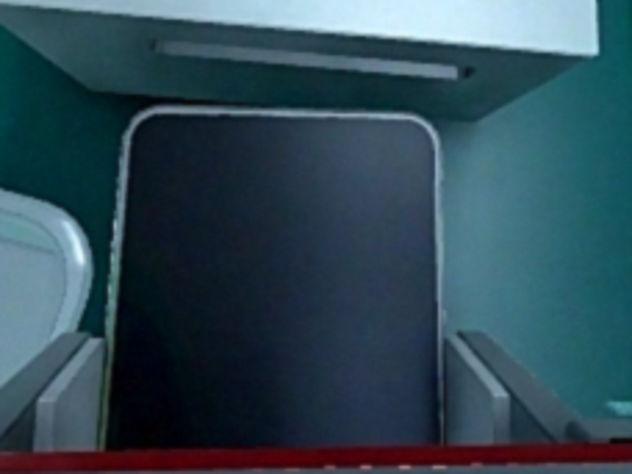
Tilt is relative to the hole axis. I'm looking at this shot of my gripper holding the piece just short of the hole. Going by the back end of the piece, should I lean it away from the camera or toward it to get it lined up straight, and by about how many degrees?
Toward the camera, 2.3°
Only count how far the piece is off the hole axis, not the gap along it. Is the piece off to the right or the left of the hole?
It's off to the left.
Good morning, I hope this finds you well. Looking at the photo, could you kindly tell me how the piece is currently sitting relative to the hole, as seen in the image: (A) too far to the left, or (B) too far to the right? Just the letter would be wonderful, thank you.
A
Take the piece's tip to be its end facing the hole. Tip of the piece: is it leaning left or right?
Left.
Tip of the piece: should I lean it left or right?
Right.
